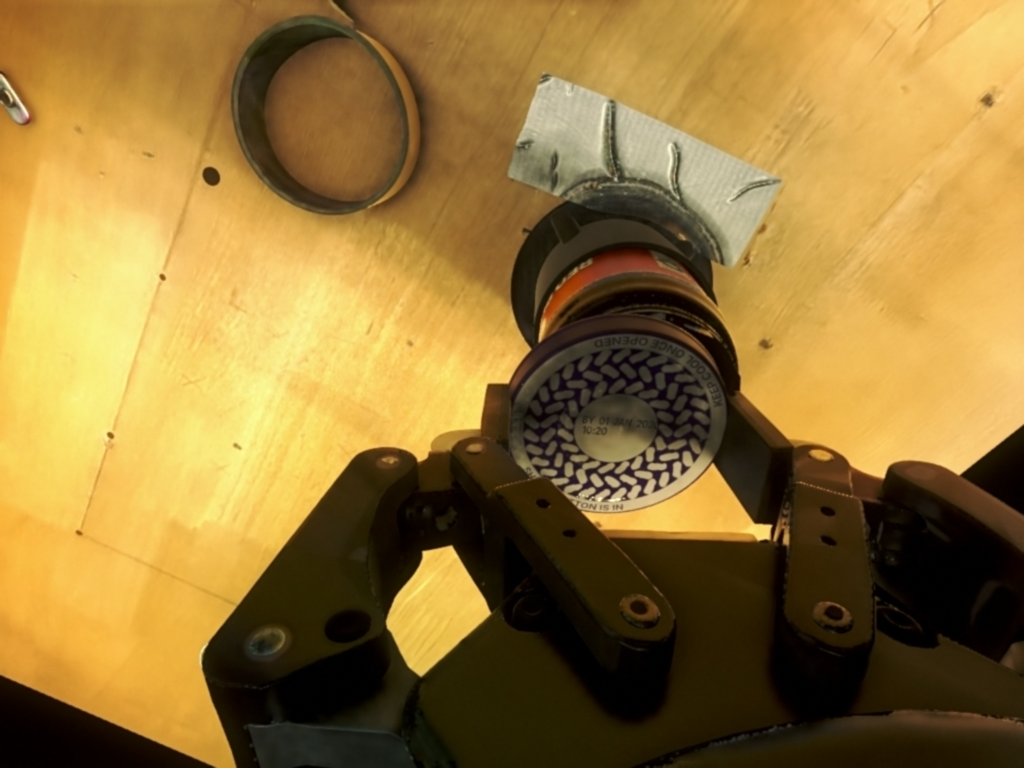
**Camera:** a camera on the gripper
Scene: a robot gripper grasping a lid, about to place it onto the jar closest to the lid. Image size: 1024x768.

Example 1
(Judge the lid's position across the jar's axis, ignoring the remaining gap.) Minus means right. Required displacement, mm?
-10.2 mm

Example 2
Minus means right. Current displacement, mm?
10.2 mm

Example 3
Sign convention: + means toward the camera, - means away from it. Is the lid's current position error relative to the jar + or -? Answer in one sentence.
The error is +.

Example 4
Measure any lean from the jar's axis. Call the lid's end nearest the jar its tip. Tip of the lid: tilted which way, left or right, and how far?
3° to the left

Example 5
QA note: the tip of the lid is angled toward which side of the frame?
Left

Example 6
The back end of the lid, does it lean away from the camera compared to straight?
Yes

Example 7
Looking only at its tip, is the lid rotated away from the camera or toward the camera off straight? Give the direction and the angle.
Toward the camera, 6°

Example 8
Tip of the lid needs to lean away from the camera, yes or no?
Yes
